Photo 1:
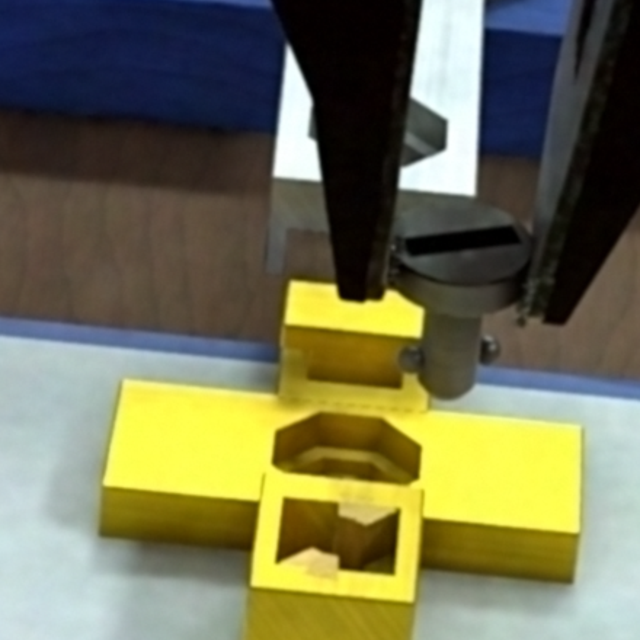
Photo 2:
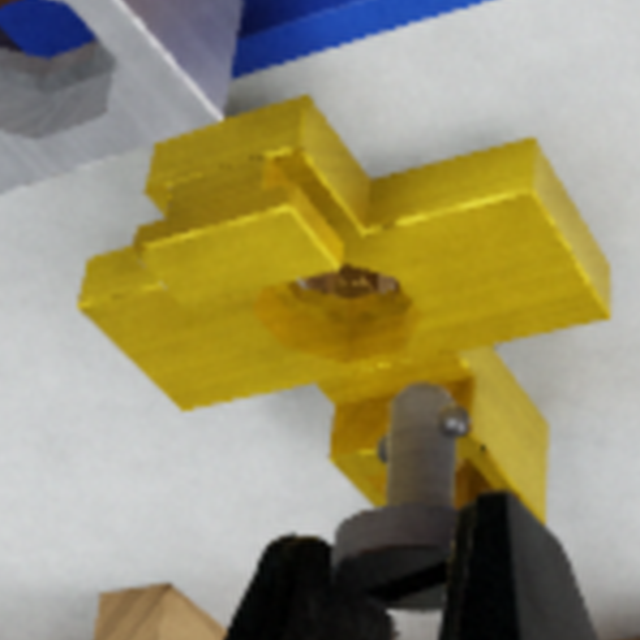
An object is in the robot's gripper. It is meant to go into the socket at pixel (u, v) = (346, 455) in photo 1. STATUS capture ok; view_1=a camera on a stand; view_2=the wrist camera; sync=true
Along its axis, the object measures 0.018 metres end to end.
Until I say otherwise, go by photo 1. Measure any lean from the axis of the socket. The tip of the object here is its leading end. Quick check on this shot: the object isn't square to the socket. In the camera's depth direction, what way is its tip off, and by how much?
Away from the camera, 4°

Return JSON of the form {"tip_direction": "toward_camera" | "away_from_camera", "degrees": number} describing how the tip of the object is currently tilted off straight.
{"tip_direction": "away_from_camera", "degrees": 4}

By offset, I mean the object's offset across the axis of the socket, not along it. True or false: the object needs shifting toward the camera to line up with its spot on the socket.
False

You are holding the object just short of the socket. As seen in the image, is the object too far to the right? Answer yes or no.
Yes
